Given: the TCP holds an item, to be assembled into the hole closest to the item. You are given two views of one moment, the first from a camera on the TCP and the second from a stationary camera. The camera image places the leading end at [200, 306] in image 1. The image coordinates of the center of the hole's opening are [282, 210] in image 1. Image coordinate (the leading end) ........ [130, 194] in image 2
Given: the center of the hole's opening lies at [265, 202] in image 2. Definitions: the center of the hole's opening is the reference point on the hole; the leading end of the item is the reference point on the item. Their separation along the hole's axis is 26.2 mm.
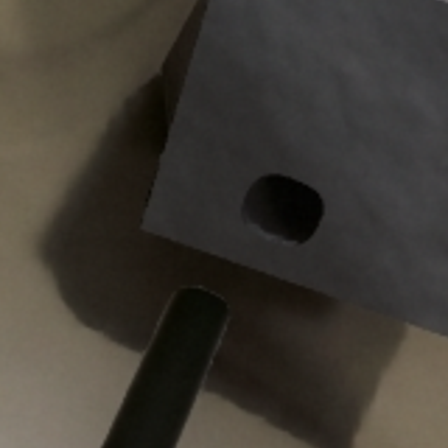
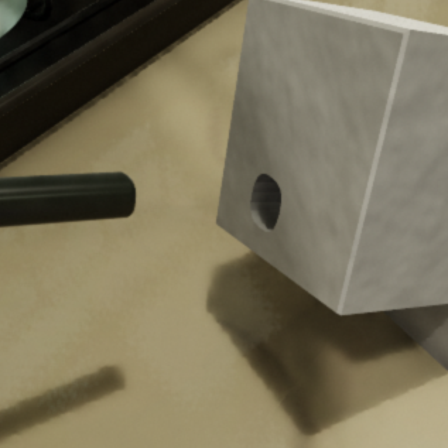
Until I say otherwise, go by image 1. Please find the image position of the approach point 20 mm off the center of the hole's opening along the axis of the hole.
[244, 293]
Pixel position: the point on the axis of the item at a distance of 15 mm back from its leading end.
[166, 384]
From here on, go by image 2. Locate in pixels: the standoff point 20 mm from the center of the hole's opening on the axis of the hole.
[171, 203]
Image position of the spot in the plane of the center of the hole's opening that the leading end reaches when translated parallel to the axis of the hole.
[254, 193]
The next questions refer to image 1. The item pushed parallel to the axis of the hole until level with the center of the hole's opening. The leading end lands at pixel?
[252, 197]
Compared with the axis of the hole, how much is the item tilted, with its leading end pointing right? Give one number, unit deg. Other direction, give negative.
-1
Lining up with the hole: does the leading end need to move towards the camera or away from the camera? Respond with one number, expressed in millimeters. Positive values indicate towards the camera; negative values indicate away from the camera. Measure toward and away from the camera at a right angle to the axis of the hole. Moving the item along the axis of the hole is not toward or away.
-0.2
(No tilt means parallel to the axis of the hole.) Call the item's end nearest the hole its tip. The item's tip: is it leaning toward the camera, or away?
toward
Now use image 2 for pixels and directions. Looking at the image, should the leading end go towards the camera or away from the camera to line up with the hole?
Towards
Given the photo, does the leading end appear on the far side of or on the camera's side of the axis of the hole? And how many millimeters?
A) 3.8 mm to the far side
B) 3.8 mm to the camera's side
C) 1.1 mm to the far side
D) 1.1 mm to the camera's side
A
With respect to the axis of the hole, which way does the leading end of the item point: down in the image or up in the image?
Up
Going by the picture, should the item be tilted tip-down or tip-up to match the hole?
tip-down
